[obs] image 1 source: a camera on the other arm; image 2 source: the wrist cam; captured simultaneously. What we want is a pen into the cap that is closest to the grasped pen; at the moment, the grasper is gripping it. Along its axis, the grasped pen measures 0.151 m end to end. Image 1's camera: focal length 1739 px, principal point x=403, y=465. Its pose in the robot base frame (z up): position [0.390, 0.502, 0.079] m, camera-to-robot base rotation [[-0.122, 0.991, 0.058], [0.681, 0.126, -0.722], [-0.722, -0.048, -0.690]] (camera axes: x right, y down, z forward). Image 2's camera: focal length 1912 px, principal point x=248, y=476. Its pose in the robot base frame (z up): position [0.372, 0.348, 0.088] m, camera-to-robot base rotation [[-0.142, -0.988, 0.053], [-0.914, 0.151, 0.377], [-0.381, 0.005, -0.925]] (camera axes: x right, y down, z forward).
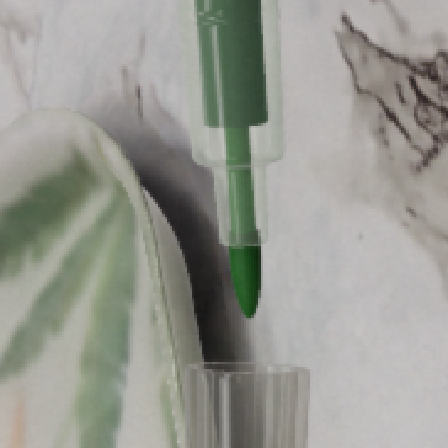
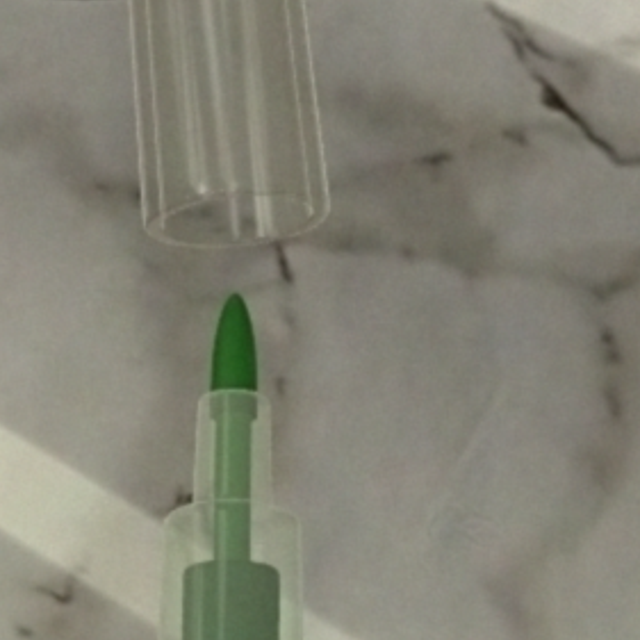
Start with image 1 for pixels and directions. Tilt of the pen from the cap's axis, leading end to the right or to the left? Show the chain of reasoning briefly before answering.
Leading end at x=249, y=318
20 mm back along its center line: x=232, y=72
If it were straight, that would be at x=256, y=73
The difference has a component of 23.2 px to the left
At about 12.45 px/mm, that's 23.2 / 12.45 = 1.9 mm
Its rear end leans asin(1.9 / 20) = 5° that way, so its leading end points to the right
Answer: right

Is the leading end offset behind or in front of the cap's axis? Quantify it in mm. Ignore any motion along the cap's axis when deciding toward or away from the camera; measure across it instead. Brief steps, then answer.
Image 1: leading end at x=249, y=318, cap at x=247, y=368
Image 2: leading end at x=235, y=292, cap at x=237, y=220
Let g be the gap along the axis, d the offset away from image 1's camera, and s the offset to the right in image 1
s ≈ 0.0 mm
In image 1 it looks 4.1 mm out along the axis: 1.0 g + 0.08 d = 4.1
In image 2 it looks -0.5 mm across the axis (right is positive): 0.96 d - 0.28 s = -0.5
Solving: g = 4.1 mm, d = -0.5 mm
Answer: in front, 0.5 mm

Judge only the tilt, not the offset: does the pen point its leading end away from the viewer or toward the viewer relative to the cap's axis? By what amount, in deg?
away, 8°

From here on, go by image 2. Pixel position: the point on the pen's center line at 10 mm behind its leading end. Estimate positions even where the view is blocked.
x=233, y=464

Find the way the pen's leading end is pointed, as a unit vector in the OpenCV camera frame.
[0.01, -0.96, 0.28]

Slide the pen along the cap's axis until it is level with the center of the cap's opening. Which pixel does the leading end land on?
x=228, y=220

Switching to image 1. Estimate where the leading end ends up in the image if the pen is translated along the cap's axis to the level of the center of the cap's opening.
x=248, y=368

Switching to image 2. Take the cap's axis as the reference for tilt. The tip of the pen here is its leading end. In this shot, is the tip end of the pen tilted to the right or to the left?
It's tilted to the right.

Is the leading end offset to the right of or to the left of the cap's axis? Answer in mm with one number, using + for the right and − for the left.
-0.5
